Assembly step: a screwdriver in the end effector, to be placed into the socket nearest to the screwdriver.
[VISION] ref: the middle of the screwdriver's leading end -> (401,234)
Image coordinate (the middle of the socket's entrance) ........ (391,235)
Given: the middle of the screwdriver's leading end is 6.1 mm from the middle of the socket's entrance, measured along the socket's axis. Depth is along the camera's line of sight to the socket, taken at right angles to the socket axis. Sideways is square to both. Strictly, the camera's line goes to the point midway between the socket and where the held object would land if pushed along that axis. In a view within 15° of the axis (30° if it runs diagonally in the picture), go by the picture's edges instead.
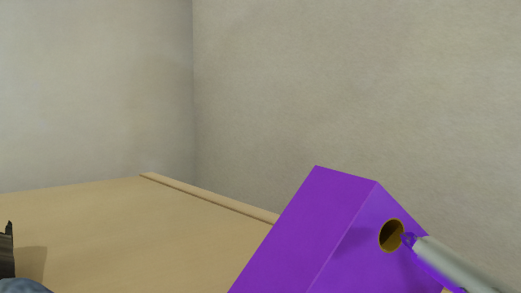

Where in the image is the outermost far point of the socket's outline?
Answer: (402,239)

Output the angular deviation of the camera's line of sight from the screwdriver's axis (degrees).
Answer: 41.9°

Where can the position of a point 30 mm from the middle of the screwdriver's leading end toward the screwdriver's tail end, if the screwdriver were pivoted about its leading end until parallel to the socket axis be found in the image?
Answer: (492,270)

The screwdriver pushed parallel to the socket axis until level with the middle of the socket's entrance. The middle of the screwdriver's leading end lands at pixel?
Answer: (386,228)

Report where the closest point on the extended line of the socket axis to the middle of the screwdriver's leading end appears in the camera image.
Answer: (405,241)

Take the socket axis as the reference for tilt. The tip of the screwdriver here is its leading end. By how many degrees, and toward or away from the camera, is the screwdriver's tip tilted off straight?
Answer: 9.1 degrees, away from the camera.

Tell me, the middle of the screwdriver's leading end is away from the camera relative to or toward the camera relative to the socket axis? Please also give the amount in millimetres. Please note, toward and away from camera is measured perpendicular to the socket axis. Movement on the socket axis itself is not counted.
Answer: toward, 3.1 mm

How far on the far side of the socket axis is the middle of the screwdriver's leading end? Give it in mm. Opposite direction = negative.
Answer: -3.1

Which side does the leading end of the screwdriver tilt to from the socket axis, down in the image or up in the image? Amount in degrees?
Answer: up, 9.4°

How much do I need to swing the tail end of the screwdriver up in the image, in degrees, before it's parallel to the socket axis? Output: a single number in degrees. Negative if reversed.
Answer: 9.4

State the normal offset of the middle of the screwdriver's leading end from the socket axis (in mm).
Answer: 3.4 mm
